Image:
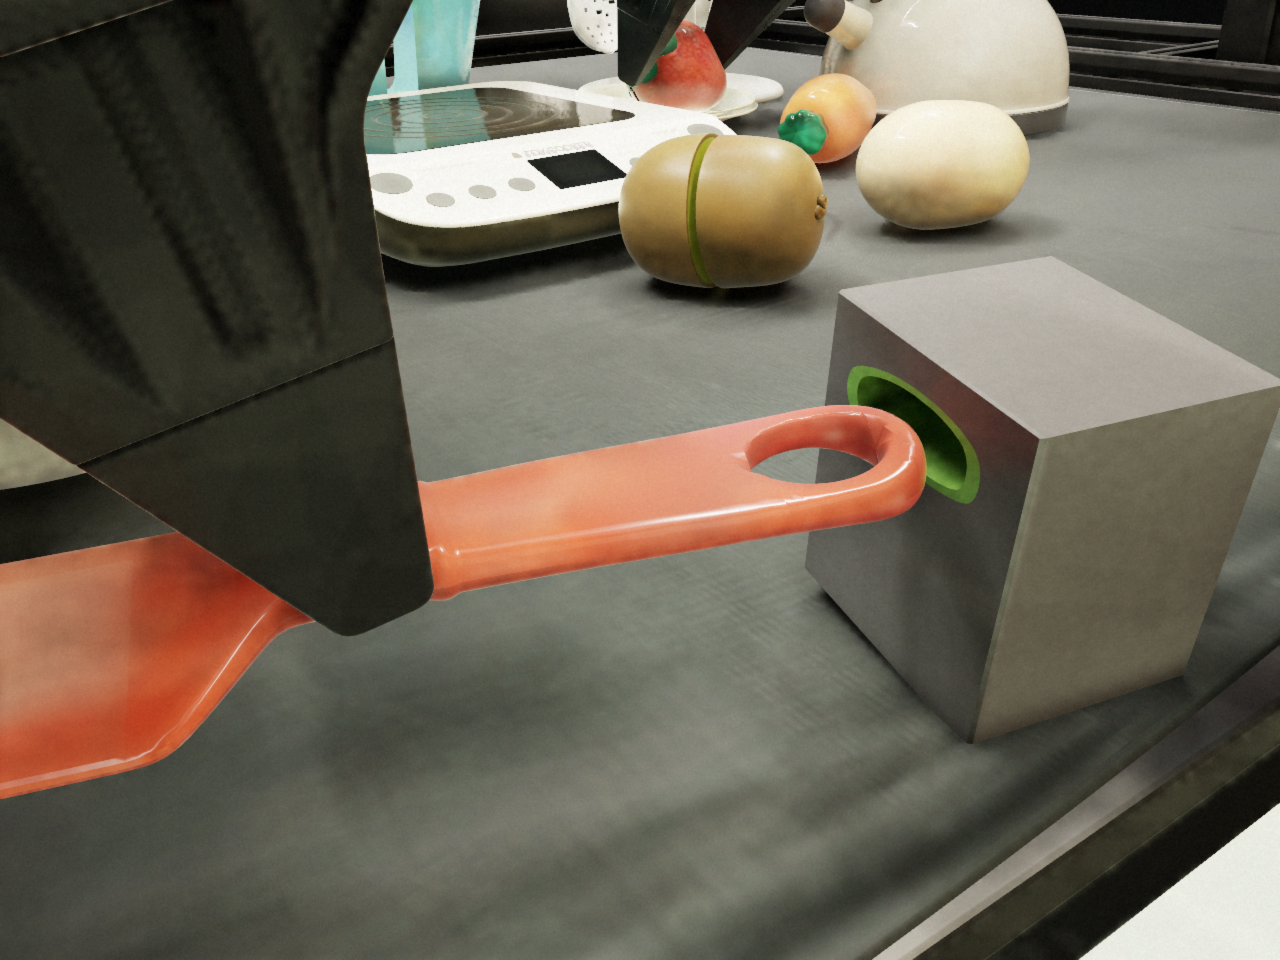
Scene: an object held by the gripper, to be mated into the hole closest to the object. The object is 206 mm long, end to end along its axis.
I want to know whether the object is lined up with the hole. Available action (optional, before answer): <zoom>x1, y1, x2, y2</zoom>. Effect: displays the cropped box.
<zoom>470, 130, 1200, 860</zoom>
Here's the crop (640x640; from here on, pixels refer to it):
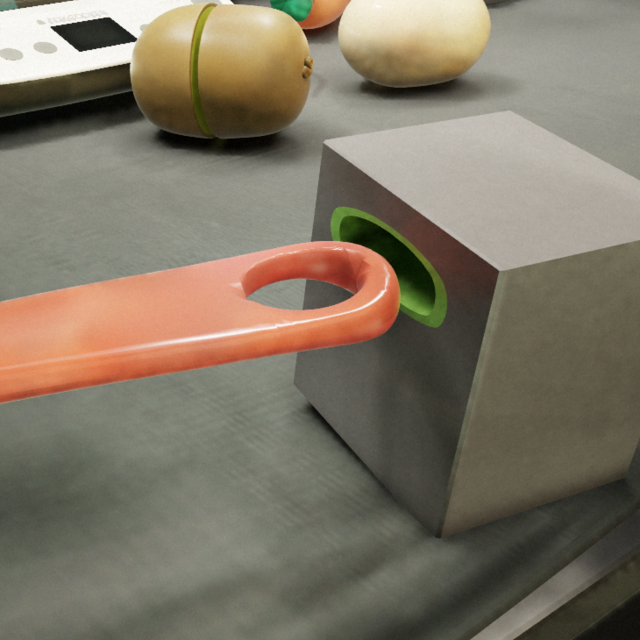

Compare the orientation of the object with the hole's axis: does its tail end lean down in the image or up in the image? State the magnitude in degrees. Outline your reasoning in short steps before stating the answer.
Leading end at (385, 276)
50 mm back along its center line: (76, 340)
If it were straight, that would be at (79, 343)
The difference has a component of 3.9 px up in the image
At about 7.28 px/mm, that's 3.9 / 7.28 = 0.5 mm
Its tail end leans asin(0.5 / 50) = 1° that way, so its leading end points down in the image
Final answer: up, 1°

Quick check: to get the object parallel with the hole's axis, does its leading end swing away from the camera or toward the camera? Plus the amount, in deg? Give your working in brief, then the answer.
If it were straight, the object would be seen about 57° from end-on
It's seen about 58° from end-on
Its tail end leans 58 - 57 = 1° away from the camera, so its leading end points toward the camera
Final answer: away, 1°

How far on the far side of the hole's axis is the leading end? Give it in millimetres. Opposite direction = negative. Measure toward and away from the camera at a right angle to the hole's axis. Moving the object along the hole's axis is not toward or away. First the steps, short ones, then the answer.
Leading end at (385, 276), hole at (384, 260)
Gap along the axis ≈ 3.3 mm
Pushed straight in, it lands at (404, 273)
Its miss has a component of 16.2 px toward the camera
Scale that way ≈ 3.63 px/mm
Offset = 16.2 / 3.63 = 4.5 mm
Final answer: -4.5
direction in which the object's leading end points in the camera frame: [0.93, -0.18, 0.32]
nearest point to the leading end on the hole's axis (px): (366, 264)
